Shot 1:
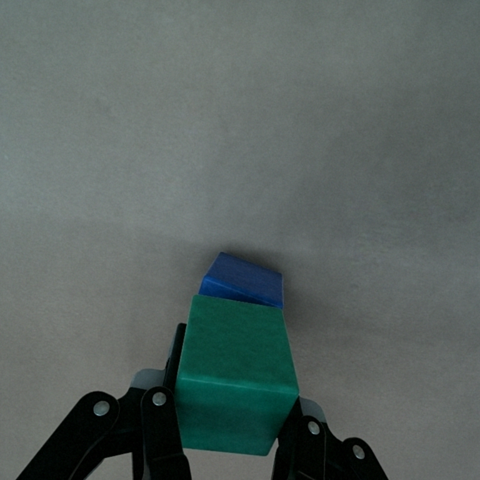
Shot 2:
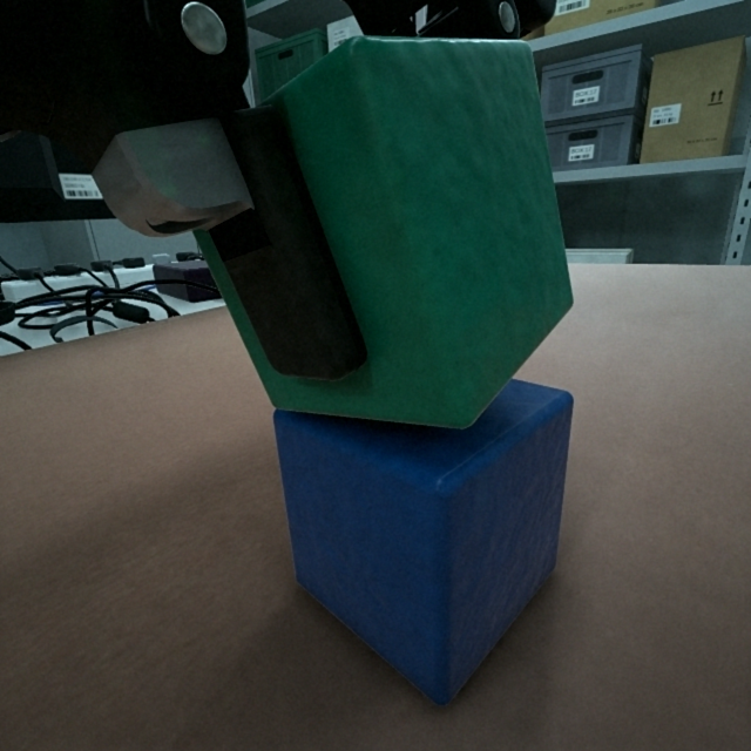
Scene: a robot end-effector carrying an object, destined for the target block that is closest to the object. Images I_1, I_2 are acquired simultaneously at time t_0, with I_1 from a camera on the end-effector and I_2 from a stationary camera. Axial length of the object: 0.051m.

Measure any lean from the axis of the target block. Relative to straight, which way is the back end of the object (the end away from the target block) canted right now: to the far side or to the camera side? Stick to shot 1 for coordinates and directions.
Far side

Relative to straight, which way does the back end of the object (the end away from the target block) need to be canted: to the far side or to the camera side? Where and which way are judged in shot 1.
Camera side

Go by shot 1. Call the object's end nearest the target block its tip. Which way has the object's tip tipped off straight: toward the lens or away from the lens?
Toward the lens, by 11°.

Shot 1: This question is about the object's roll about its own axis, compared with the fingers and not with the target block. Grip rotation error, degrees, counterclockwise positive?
+6°

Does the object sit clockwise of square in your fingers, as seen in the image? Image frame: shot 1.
No

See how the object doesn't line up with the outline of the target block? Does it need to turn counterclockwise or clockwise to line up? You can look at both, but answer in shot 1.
clockwise

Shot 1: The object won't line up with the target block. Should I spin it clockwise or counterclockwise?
Spin it 5° clockwise.

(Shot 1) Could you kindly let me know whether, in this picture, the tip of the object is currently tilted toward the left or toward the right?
The tip is tilted toward the left.
